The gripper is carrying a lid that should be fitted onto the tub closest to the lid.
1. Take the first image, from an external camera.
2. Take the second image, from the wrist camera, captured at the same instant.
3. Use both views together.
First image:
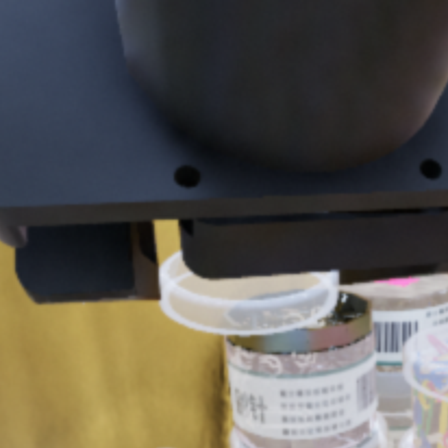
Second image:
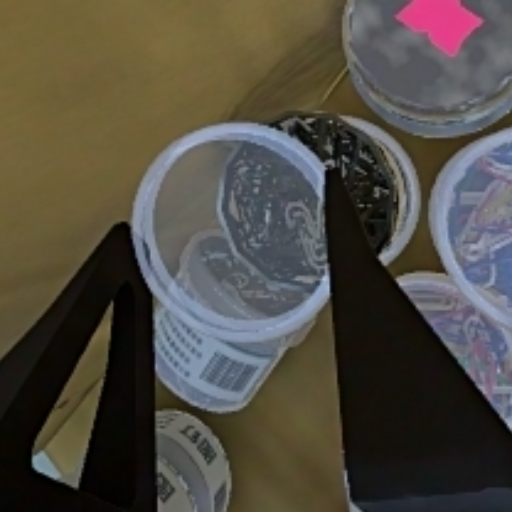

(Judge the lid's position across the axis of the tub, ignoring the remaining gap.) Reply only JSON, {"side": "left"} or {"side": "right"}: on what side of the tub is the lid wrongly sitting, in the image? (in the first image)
{"side": "left"}
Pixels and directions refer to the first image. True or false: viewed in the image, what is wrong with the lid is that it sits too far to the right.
False
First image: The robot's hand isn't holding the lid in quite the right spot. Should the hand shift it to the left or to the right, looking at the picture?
It should shift it to the right.
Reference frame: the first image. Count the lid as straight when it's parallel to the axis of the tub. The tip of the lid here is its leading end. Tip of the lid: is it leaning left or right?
Left.
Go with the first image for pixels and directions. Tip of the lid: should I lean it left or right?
Right.
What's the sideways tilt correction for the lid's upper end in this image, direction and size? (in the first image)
Left, 3°
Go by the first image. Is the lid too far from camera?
No
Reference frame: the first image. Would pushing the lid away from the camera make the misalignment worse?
No
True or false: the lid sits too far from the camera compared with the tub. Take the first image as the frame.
False
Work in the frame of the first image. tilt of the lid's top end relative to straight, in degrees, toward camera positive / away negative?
+10°
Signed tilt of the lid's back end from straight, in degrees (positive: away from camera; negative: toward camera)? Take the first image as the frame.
-10°
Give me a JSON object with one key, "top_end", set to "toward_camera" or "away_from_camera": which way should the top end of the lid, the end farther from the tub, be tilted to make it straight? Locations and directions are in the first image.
{"top_end": "away_from_camera"}
